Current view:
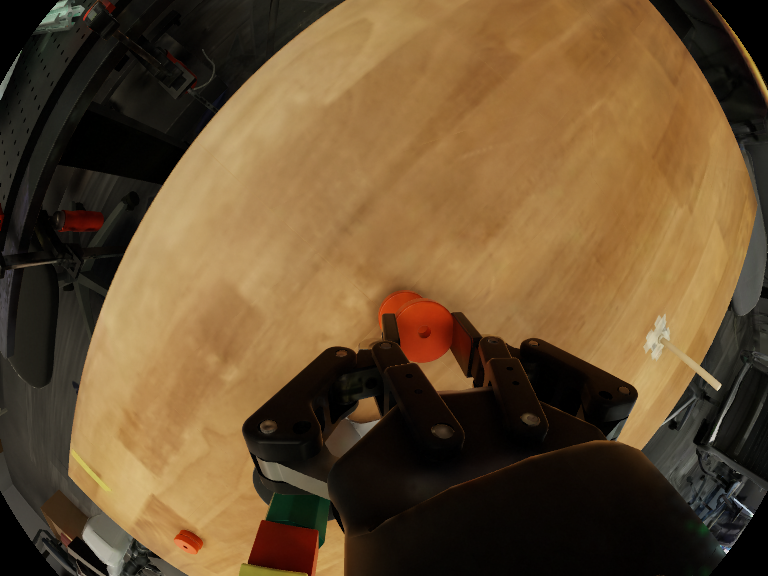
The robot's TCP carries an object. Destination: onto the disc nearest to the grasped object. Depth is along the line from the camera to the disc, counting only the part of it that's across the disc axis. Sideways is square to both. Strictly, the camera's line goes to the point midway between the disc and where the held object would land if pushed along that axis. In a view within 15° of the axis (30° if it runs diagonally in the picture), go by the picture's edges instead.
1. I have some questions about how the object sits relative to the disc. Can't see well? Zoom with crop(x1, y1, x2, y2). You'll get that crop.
crop(370, 240, 510, 380)
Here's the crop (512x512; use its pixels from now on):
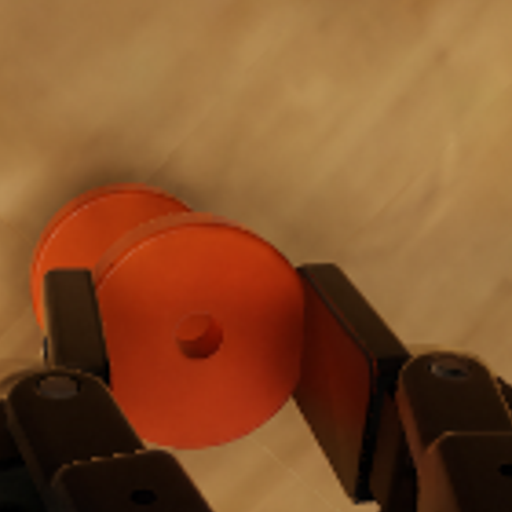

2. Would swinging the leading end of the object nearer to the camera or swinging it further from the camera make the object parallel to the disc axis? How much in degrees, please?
0.3 degrees further
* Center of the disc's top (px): (130, 288)
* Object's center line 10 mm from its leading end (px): (199, 340)
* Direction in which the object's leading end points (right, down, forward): [-0.05, -0.15, 0.99]
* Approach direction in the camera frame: [-0.04, -0.15, 0.99]
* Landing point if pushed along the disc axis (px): (164, 281)
